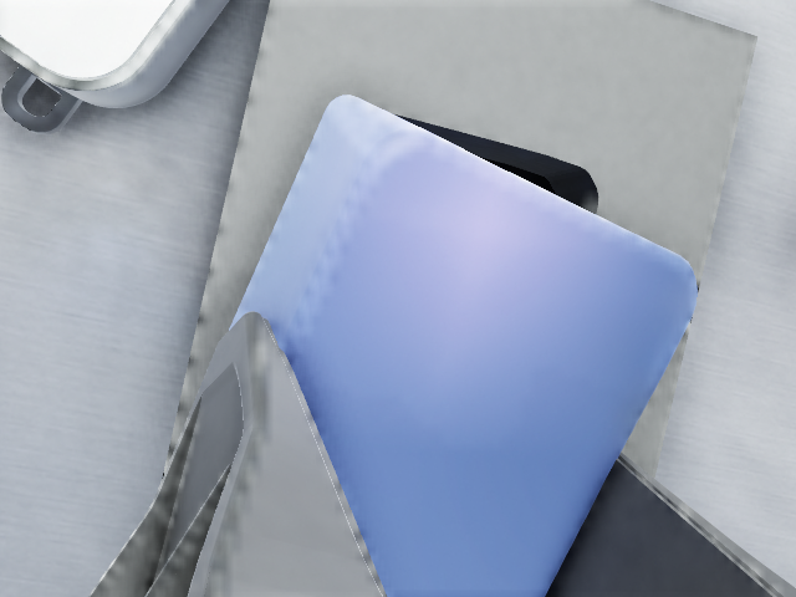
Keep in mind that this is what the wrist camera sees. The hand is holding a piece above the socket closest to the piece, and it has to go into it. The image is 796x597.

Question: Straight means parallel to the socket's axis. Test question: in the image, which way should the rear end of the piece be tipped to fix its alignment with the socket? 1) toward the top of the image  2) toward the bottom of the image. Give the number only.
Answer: 1

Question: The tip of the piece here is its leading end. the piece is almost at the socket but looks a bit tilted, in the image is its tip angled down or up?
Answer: its tip is angled up.

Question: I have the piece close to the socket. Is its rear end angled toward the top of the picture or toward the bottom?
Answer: Bottom

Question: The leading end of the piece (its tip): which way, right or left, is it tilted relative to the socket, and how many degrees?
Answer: Left, 8.1°

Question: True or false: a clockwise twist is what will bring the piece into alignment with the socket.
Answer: False

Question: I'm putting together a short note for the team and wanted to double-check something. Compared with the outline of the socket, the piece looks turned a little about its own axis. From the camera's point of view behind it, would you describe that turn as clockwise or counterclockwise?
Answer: Clockwise

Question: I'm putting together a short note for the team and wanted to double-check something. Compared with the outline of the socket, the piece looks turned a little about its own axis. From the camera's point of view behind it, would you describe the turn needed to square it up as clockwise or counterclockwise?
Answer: Counterclockwise

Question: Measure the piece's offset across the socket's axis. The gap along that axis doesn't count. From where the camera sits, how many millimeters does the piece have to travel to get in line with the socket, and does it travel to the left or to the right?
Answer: 11.0 mm, to the right

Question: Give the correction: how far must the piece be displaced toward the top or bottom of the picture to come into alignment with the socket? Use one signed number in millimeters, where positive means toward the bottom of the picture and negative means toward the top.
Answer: -2.8 mm

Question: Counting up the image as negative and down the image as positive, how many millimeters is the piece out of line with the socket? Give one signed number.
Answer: +2.8 mm

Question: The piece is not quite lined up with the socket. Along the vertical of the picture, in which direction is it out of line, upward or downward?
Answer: Downward
